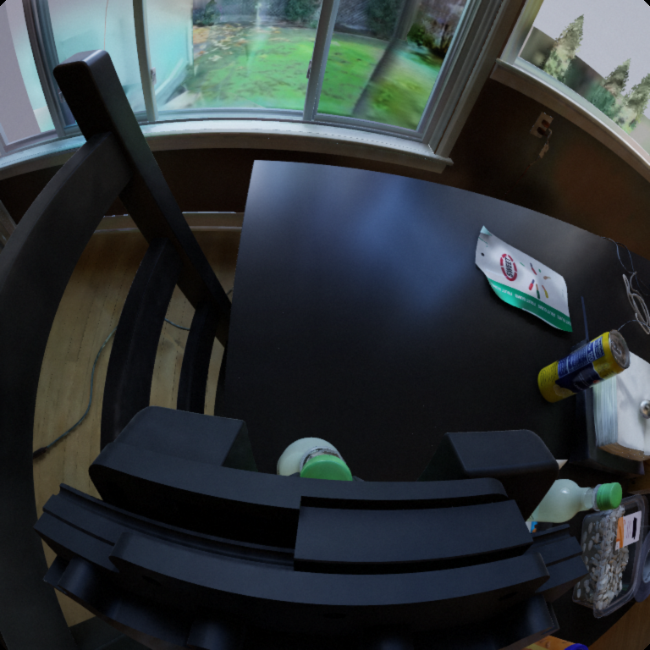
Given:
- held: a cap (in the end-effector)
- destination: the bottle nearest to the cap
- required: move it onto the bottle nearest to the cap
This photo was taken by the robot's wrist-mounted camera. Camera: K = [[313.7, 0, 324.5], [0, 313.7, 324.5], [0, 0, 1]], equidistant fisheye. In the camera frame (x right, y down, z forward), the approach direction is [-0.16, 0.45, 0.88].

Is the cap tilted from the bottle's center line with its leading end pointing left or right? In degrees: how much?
Unclear from this view: somewhere between 12° left and 17° right. I'd look again from closer, or from another side.
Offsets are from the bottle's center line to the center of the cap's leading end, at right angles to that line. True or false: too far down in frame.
True
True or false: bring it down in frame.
False
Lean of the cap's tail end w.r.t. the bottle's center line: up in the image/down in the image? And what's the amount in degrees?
Can't tell exactly from this view: somewhere between 3° down and 32° down. A closer look or another angle would help.
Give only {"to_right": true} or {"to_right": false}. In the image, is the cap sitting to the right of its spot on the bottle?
{"to_right": false}
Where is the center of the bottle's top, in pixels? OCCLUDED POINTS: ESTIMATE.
(327, 466)
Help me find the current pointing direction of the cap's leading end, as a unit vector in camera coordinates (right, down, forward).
[-0.01, 0.29, 0.96]
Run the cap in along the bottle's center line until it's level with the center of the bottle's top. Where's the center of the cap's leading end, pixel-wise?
(322, 478)
